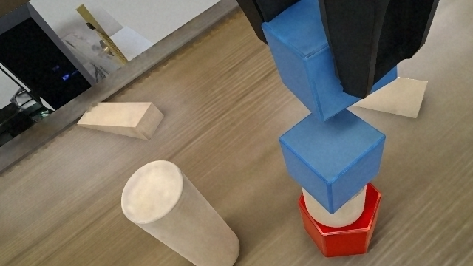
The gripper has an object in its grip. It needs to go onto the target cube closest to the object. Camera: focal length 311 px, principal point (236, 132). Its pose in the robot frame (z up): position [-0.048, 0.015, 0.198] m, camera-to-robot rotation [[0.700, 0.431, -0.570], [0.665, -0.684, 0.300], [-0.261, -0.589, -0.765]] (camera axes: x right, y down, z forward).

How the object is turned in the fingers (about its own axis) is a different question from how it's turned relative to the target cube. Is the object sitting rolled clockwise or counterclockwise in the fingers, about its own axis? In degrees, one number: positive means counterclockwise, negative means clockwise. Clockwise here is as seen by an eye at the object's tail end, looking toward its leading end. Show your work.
Across its leading end, its midline runs from (300, 102) to (369, 60)
Square in the fingers, that would run from (305, 106) to (364, 57)
So it's rolled about 11° clockwise
Answer: -11
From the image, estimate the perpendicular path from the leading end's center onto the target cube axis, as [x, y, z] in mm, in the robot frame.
[7.4, -15.3, 0.0]
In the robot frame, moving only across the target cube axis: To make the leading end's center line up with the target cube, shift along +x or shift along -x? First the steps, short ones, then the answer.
Move right ≈ -2.7 mm, along [0.82, 0.57, 0.00]
Move to the far side ≈ -16.8 mm, along [-0.57, 0.82, 0.00]
x: -2.7 × 0.82 + -16.8 × -0.57 = 7.4 mm
Answer: +x
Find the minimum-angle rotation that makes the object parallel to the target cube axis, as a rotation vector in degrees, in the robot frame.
[-2, 7, 0]
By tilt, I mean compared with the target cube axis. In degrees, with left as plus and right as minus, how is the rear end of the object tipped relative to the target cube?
+7°
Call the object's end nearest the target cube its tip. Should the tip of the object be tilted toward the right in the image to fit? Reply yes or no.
no
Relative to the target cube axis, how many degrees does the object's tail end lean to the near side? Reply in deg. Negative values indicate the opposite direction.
-3
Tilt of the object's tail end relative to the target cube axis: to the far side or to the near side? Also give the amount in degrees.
Far side, 3°
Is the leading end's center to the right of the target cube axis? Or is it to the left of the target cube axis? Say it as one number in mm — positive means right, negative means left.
2.7
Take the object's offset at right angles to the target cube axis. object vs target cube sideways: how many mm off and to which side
2.7 mm, right
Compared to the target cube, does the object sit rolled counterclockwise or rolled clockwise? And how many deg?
Clockwise, 11°
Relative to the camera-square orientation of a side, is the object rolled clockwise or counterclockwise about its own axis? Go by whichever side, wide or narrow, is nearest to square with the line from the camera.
Counterclockwise
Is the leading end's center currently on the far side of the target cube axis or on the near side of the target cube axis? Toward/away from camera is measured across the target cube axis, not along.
Far side
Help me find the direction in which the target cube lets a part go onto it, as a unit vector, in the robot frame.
[0.00, 0.00, -1.00]
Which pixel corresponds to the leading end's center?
(335, 81)
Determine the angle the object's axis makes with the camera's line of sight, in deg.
48°
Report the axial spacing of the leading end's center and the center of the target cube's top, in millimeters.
12.3 mm
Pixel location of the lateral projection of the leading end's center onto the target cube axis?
(328, 116)
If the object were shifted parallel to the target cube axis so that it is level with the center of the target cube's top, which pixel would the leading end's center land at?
(335, 102)
